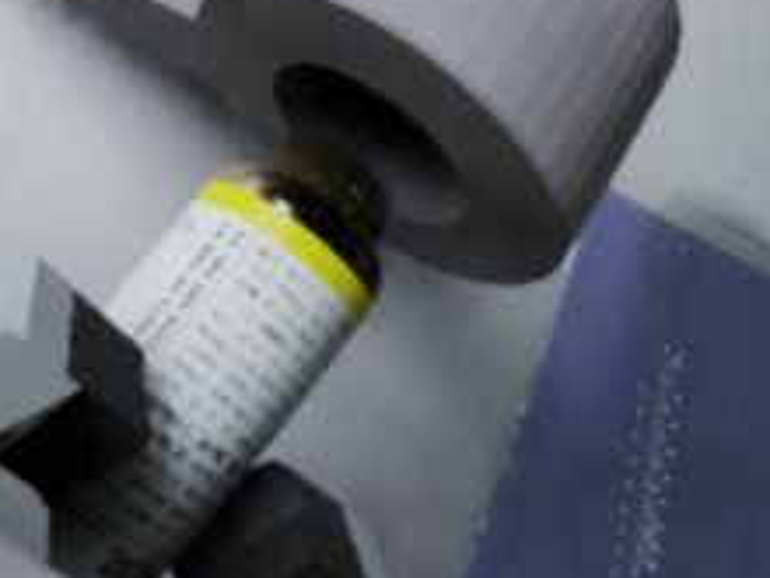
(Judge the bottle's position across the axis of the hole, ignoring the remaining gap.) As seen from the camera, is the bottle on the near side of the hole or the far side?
far
